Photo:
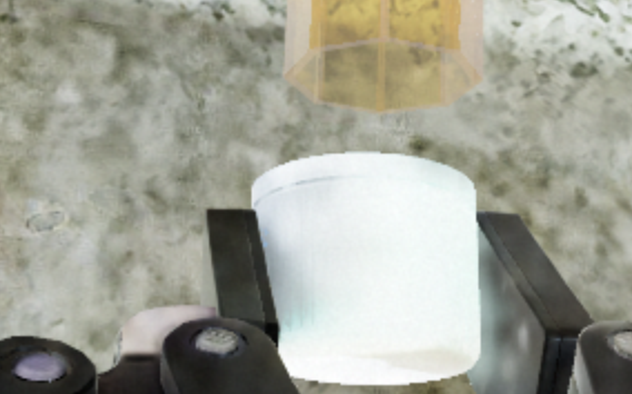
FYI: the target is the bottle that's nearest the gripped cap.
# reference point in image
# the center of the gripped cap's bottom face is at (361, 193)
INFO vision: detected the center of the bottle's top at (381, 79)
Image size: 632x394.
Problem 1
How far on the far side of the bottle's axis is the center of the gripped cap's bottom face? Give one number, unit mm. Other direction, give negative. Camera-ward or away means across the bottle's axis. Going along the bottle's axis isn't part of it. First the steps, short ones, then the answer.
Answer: Leading end at (361, 193), bottle at (381, 79)
Gap along the axis ≈ 12.6 mm
Pushed straight on, it lands at (363, 111)
Its miss has a component of 32.2 px farther from the camera
Scale that way ≈ 2.67 px/mm
Offset = 32.2 / 2.67 = 12.1 mm
So: 12.1
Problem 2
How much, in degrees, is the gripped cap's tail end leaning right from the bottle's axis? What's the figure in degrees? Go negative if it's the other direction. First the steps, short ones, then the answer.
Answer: Leading end at (361, 193)
20 mm back along its center line: (360, 329)
If it were straight, that would be at (358, 331)
The difference has a component of 1.5 px right
At about 7.33 px/mm, that's 1.5 / 7.33 = 0.2 mm
Its tail end leans asin(0.2 / 20) = 1° that way, so its leading end points left
So: 1
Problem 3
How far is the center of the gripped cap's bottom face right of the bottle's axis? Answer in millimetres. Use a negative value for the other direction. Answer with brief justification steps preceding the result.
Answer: Leading end at (361, 193), bottle at (381, 79)
Gap along the axis ≈ 12.6 mm
Pushed straight on, it lands at (363, 111)
Its miss has a component of 18.0 px left
Scale that way ≈ 7.15 px/mm
Offset = 18.0 / 7.15 = 2.5 mm
So: -2.5
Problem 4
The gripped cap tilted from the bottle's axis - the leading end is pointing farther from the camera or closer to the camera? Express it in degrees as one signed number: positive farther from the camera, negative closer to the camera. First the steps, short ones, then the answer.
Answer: If it were straight, the gripped cap would be seen about 73° from end-on
It's seen about 69° from end-on
Its tail end leans 73 - 69 = 4° closer to the camera, so its leading end points farther from the camera
So: 4
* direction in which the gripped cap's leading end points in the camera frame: [0.06, -0.93, 0.36]
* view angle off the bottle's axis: 67°
